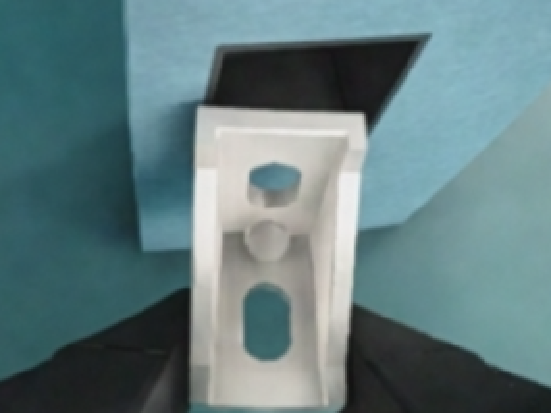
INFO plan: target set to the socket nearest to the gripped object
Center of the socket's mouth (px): (299, 109)
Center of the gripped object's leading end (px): (271, 175)
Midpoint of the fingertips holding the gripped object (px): (261, 321)
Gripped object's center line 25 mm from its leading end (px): (273, 366)
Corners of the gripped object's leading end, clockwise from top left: (191, 106), (368, 112), (333, 225), (195, 221)
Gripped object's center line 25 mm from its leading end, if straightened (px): (304, 370)
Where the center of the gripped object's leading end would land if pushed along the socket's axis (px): (264, 129)
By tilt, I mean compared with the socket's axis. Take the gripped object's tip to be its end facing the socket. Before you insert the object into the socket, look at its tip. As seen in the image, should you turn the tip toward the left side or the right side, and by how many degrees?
The left side, 6.8 degrees
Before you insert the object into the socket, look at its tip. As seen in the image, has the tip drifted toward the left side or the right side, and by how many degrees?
The right side, 6.8 degrees
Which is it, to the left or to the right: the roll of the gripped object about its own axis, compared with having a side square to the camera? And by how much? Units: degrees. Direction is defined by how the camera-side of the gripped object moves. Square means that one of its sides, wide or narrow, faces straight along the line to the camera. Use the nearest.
Right, 4.6°
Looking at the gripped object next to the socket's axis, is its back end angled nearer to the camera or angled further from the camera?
Nearer
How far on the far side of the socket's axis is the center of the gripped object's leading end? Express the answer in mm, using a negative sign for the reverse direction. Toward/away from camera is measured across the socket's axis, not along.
+4
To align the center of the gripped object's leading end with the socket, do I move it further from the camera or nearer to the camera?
Nearer
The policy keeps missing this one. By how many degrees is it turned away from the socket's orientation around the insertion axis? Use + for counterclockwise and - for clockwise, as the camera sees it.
3.7°
